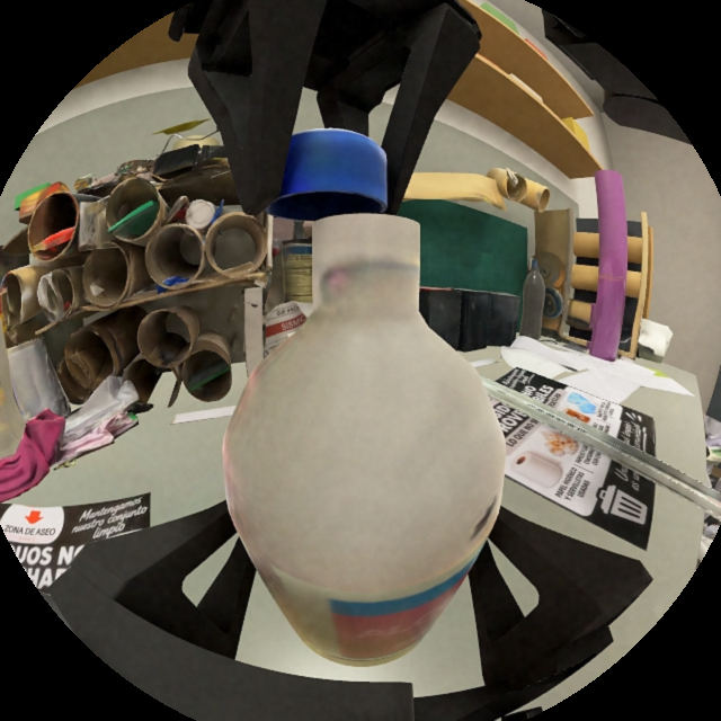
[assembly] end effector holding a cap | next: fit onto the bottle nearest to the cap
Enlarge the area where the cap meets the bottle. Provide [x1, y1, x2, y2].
[180, 40, 520, 380]
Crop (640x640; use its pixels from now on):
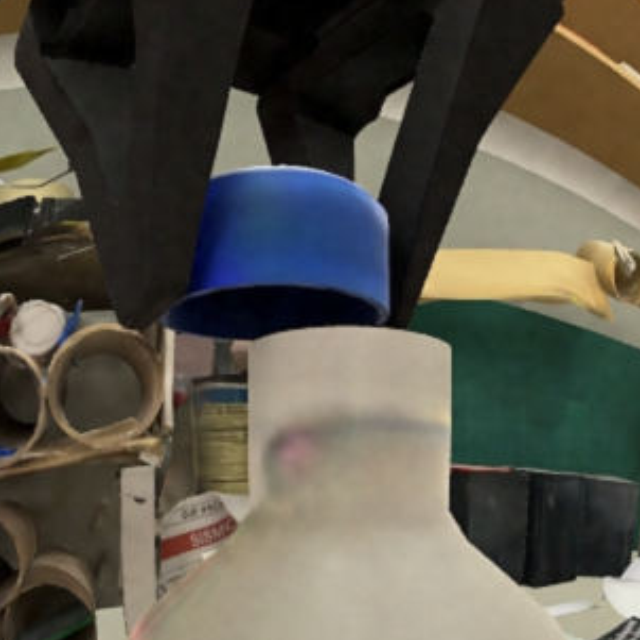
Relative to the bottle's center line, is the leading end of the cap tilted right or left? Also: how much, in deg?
0°
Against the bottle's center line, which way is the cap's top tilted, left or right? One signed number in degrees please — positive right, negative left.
0
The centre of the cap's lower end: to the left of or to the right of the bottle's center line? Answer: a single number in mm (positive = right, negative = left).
-9.3
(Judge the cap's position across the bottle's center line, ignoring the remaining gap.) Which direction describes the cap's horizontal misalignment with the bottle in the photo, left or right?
Left
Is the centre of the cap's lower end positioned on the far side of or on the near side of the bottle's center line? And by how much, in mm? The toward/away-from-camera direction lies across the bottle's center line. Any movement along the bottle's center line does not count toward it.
far side, 1.9 mm
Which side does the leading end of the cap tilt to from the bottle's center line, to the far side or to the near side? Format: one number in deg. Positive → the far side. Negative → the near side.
-1
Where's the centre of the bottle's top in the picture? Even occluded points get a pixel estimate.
(349, 348)
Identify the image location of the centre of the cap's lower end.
(273, 318)
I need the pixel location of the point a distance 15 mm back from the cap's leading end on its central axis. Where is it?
(276, 213)
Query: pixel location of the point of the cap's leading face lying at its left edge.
(161, 325)
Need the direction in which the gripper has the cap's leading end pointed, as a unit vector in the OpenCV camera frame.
[-0.01, 0.96, 0.28]
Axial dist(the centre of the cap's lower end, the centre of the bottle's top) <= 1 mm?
no
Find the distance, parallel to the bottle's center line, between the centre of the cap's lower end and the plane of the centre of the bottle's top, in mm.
4.4 mm
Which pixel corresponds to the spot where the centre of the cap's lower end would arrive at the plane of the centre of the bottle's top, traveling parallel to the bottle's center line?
(272, 351)
